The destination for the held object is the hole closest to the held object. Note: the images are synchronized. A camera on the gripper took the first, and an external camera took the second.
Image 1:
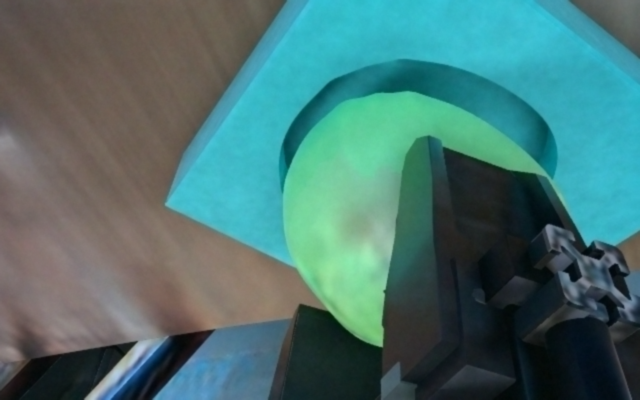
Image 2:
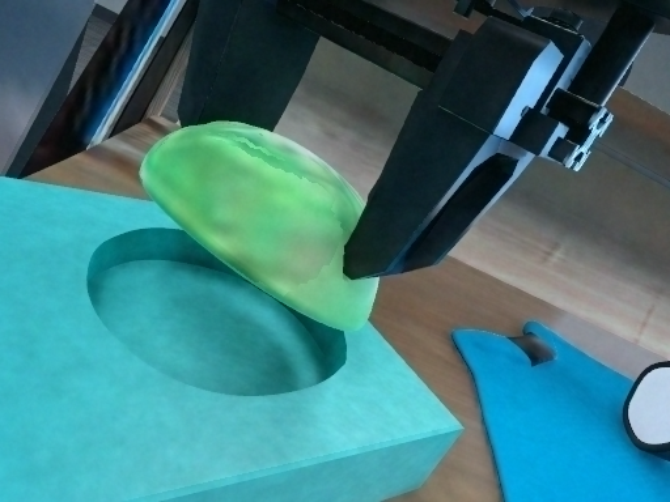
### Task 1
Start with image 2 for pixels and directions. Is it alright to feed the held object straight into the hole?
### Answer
No. Swing the held object's tail end 12° to the left and 17° toward the viewer, pivoting on its leading end. Shift the held object 1 mm away from the viewer. Then guide it straight in.
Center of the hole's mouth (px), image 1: (413, 176)
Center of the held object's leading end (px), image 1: (420, 215)
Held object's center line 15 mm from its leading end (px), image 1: (401, 255)
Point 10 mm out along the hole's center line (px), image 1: (415, 203)
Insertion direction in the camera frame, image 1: [0.06, -0.69, 0.72]
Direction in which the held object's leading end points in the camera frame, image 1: [0.40, -0.55, 0.74]
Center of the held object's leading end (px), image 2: (248, 254)
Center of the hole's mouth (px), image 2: (226, 300)
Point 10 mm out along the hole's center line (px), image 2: (241, 267)
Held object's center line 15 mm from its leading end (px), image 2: (286, 203)
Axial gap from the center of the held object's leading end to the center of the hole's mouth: 14 mm
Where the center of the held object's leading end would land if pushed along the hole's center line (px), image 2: (225, 302)
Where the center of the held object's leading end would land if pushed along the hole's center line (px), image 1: (417, 175)
